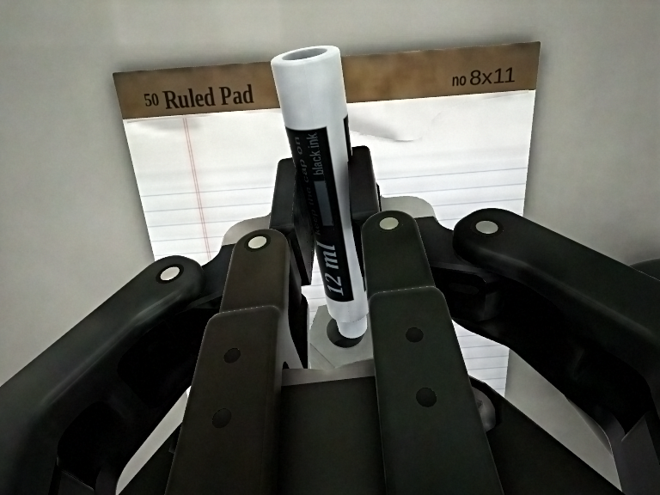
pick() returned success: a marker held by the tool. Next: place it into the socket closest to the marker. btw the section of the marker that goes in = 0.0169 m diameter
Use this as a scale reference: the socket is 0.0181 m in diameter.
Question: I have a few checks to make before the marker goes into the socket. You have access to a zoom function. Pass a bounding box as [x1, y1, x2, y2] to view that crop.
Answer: [210, 215, 490, 495]
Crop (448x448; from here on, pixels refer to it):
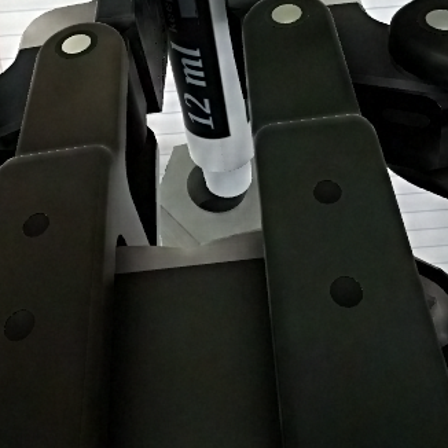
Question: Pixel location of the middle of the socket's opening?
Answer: (217, 184)
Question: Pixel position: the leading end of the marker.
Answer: (228, 178)
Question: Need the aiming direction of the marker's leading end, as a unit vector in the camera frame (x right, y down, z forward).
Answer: [0.15, 0.78, 0.61]
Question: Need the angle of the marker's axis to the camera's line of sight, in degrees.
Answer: 40
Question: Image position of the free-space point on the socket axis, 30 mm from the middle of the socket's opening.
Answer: (216, 128)
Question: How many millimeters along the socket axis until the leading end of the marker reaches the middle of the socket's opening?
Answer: 20.8 mm
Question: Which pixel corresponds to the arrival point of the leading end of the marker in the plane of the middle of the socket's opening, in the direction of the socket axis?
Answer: (227, 214)
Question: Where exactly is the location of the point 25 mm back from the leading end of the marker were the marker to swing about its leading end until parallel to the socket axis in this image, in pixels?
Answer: (230, 125)
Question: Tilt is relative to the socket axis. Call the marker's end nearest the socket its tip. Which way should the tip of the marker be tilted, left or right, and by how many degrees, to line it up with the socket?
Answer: Left, 7 degrees
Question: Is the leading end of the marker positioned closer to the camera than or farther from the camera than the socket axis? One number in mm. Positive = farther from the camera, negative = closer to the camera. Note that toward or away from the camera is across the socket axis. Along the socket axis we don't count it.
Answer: -9.5
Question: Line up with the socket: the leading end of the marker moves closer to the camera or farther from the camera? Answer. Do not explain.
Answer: Farther
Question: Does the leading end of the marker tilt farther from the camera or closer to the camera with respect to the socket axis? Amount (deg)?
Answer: 11° closer
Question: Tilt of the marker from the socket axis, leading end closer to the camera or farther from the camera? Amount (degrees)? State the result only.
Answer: 11° closer
